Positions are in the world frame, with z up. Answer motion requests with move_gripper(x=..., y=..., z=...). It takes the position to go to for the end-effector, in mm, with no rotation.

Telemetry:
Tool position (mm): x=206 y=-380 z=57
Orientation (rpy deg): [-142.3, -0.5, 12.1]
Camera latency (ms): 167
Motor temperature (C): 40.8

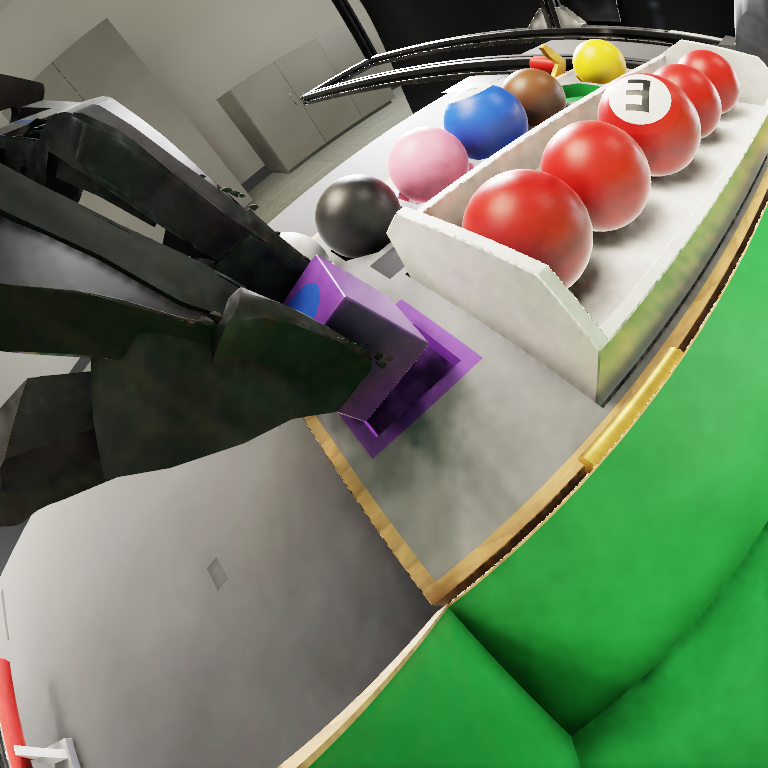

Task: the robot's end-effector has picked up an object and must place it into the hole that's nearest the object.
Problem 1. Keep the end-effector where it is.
move_gripper(x=206, y=-380, z=57)
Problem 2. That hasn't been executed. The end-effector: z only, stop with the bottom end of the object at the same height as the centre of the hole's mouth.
move_gripper(x=206, y=-380, z=51)
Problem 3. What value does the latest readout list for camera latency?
167 ms
